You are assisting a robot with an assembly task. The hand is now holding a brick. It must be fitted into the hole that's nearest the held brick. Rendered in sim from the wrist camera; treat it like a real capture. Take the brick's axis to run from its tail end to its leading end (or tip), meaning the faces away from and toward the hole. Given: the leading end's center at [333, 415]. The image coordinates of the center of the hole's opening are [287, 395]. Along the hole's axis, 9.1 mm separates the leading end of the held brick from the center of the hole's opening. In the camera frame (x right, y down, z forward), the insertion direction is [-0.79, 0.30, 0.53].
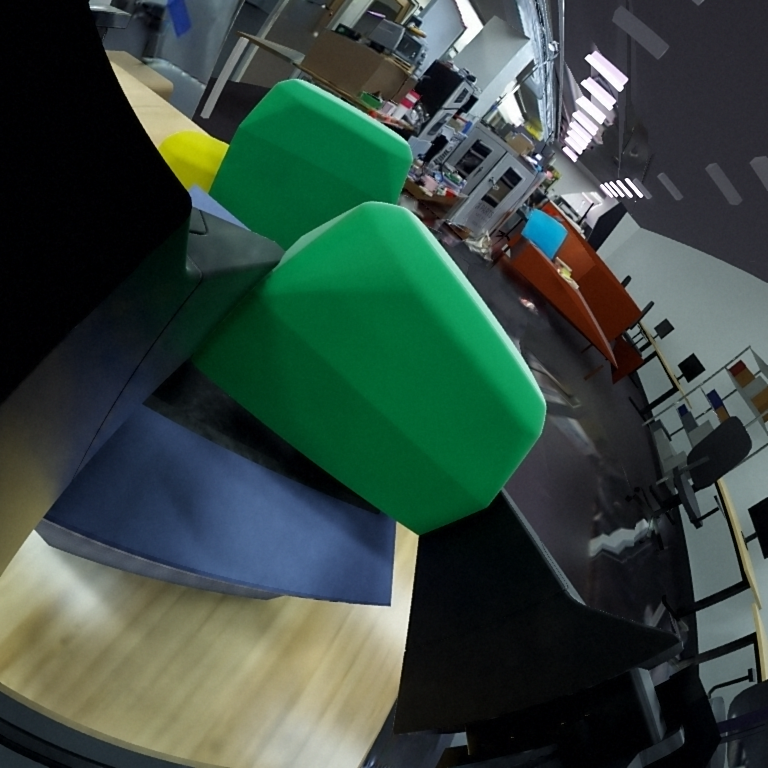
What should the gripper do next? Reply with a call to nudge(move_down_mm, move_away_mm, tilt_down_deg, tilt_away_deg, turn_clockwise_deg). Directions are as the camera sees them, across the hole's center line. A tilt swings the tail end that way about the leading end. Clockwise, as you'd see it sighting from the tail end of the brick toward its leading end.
nudge(-8.0, -2.2, 11, -8, -14)

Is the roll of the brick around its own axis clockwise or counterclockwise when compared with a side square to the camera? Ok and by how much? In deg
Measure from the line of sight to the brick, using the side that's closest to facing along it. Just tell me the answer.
counterclockwise, 28°

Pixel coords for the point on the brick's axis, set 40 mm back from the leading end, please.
[487, 314]

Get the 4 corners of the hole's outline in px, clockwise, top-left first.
[201, 266], [378, 399], [369, 502], [138, 386]

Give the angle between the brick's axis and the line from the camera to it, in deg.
57°

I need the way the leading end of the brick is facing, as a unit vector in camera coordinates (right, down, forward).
[-0.76, 0.50, 0.41]

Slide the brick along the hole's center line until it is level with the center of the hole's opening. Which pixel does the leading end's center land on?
[306, 424]

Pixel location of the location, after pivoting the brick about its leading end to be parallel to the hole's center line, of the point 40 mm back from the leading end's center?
[502, 356]
